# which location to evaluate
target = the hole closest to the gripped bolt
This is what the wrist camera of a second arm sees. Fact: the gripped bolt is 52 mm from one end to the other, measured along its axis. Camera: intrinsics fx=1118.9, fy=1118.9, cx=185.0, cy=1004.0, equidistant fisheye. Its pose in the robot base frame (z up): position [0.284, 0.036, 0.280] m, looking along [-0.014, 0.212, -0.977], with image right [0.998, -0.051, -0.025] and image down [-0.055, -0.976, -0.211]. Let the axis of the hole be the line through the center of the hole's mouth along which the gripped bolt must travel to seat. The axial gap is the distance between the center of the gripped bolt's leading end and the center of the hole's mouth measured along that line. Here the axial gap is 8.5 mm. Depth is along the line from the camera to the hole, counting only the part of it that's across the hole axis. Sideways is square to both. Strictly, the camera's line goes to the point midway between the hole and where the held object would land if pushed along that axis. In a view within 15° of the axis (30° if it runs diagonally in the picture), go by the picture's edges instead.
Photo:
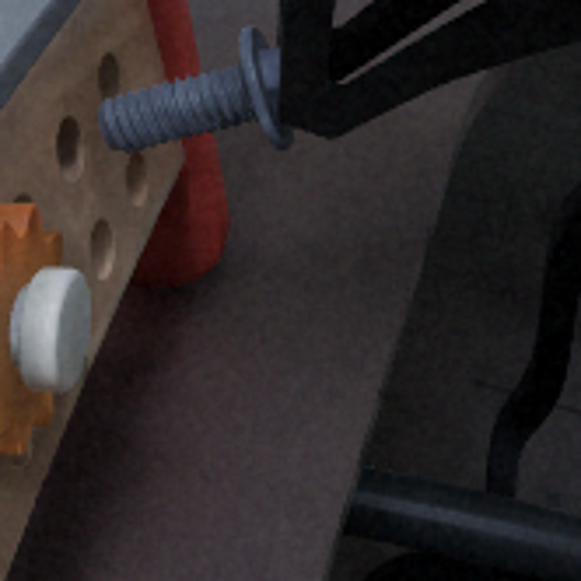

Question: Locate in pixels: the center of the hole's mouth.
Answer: (70, 148)

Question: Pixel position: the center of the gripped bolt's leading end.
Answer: (108, 126)

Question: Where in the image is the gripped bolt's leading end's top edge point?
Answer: (100, 100)

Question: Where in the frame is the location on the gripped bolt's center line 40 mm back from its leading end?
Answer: (266, 86)

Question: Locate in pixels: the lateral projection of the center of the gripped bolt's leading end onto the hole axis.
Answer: (103, 146)

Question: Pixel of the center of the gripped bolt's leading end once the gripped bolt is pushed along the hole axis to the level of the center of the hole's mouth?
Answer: (75, 128)

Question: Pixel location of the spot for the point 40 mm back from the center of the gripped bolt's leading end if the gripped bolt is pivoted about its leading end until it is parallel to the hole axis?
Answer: (270, 122)

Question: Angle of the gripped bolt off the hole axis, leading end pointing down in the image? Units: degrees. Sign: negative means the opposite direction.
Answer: 13

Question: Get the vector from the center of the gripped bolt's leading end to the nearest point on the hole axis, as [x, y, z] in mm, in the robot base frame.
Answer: [-1.4, -5.9, -2.4]

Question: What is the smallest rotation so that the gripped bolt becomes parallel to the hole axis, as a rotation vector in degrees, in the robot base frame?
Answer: [4, 9, -9]

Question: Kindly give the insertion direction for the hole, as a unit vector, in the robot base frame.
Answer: [-0.95, 0.28, -0.16]

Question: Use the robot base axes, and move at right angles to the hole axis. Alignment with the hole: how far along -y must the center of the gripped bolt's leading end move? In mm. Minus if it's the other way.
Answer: 6

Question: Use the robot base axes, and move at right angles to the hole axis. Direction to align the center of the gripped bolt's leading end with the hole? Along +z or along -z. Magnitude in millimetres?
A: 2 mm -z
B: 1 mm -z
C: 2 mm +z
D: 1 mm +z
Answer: A
